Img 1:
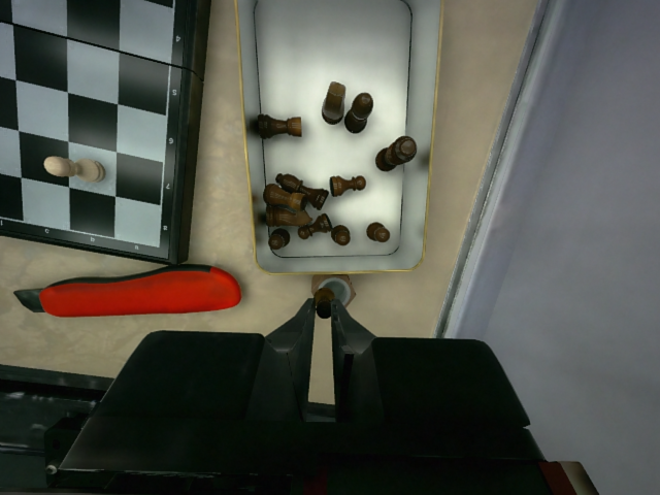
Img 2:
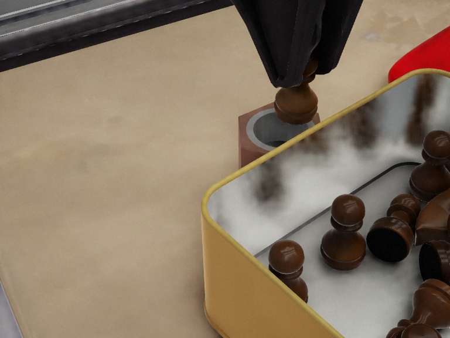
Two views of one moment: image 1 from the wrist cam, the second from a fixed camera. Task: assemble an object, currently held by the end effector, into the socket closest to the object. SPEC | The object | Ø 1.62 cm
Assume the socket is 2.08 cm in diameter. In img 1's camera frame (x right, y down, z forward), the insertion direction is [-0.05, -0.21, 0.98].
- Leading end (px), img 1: [324, 296]
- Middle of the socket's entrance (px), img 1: [333, 293]
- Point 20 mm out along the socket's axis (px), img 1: [335, 305]
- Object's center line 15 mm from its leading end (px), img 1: [324, 304]
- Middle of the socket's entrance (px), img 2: [280, 129]
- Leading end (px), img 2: [294, 112]
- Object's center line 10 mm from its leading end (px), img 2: [297, 91]
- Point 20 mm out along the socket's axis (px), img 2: [282, 86]
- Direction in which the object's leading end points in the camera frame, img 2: [-0.03, 0.71, 0.71]
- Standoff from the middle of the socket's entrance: 0.0038 m
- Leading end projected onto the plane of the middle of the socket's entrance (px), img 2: [294, 120]
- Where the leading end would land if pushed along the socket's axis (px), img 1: [324, 294]
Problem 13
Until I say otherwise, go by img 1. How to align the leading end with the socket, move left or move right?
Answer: Right
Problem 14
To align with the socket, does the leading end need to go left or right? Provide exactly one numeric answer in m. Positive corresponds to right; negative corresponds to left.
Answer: 0.0075
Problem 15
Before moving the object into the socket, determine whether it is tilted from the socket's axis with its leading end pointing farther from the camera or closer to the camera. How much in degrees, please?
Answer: 4° farther
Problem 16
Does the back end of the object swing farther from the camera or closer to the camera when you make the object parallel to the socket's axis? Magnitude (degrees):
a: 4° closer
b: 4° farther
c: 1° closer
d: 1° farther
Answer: b
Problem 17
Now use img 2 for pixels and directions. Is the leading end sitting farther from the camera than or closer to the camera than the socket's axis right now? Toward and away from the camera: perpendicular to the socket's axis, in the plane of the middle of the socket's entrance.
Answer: Farther
